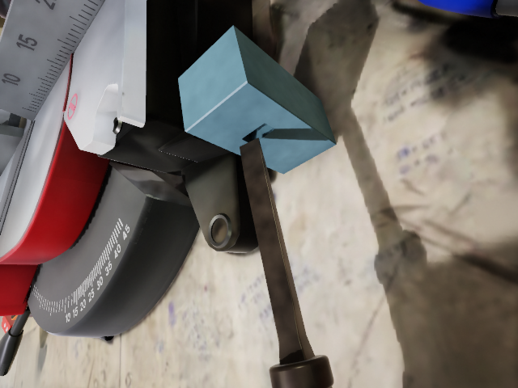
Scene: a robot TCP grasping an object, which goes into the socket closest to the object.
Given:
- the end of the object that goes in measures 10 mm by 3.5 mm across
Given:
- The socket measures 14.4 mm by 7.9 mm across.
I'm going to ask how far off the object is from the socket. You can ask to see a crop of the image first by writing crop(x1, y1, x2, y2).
crop(190, 90, 310, 210)
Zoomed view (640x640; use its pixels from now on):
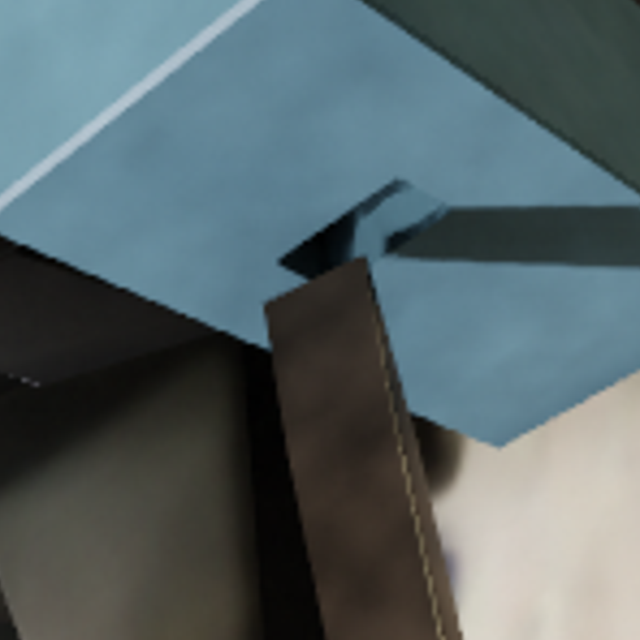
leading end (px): (314, 280)
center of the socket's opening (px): (364, 236)
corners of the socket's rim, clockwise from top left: (273, 262), (398, 176), (455, 209), (332, 291)
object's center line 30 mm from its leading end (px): (386, 601)
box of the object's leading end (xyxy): [261, 253, 367, 306]
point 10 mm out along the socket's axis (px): (387, 331)
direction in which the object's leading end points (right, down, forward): [-0.20, -0.89, 0.40]
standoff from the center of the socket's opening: 5.3 mm
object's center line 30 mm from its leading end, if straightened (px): (386, 599)
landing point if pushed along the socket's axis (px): (302, 229)

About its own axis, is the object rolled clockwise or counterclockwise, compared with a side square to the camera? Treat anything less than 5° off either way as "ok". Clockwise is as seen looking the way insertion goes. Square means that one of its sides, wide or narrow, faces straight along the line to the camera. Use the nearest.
counterclockwise

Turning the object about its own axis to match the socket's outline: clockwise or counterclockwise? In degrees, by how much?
counterclockwise, 12°

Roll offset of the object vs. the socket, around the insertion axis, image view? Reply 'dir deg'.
cw 12

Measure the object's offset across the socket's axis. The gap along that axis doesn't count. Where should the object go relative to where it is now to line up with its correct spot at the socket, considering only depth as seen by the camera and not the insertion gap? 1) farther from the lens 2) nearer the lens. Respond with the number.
1

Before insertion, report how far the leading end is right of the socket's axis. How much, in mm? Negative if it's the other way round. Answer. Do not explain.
-5.0

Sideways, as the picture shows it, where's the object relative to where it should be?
Too far left

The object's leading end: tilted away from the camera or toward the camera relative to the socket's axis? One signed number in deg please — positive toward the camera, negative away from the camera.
1
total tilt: 1°
